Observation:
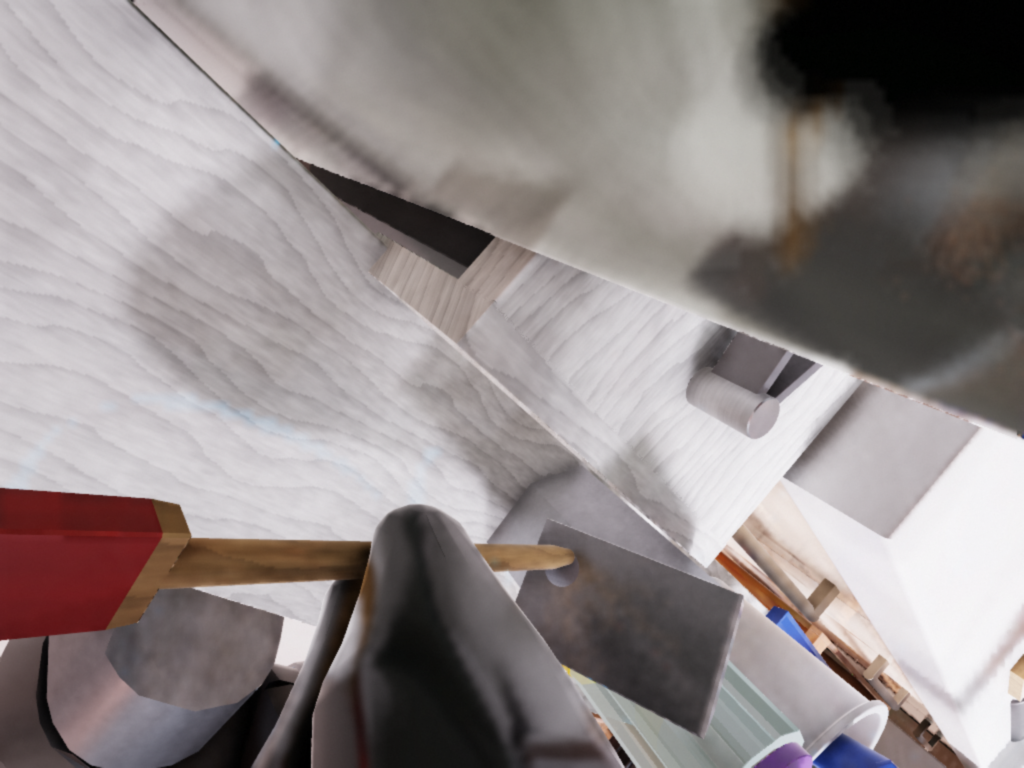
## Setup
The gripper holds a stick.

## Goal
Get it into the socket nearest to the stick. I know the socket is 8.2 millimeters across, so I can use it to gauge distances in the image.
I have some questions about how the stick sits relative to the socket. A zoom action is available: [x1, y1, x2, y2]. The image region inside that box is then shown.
[500, 490, 630, 620]
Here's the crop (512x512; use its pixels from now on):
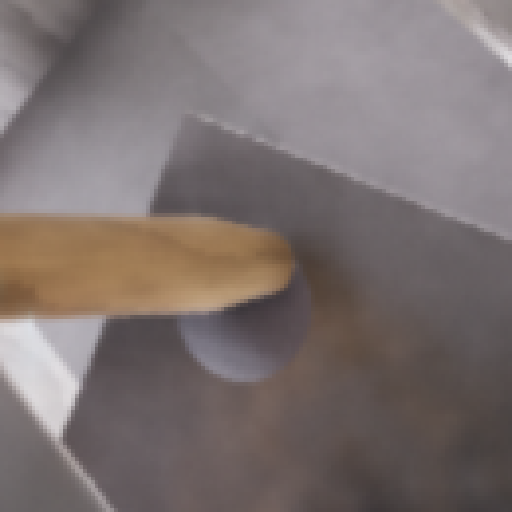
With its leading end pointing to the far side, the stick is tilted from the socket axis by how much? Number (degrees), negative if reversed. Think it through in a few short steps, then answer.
Leading end at (277, 262)
20 mm back along its center line: (92, 265)
If it were straight, that would be at (170, 211)
The difference has a component of 57.5 px to the far side
At about 18.78 px/mm, that's 57.5 / 18.78 = 3.1 mm
Its back end leans asin(3.1 / 20) = 9° that way, so its leading end points to the near side
=> -9
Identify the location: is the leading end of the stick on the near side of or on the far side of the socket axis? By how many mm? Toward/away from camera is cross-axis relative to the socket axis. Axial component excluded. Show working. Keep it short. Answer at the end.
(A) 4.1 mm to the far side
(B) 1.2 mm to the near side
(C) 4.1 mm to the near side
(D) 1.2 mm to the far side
Leading end at (277, 262), socket at (243, 307)
Gap along the axis ≈ 0.8 mm
Pushed straight in, it lands at (280, 264)
Its miss has a component of 19.8 px to the near side
Scale that way ≈ 16.76 px/mm
Offset = 19.8 / 16.76 = 1.2 mm
=> B
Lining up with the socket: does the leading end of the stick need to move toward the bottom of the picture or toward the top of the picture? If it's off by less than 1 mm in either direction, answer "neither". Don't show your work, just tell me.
Down
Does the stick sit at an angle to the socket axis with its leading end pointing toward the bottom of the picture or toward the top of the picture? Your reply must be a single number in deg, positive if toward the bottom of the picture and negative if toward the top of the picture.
-11
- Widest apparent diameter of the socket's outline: 147 px
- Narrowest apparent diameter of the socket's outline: 134 px
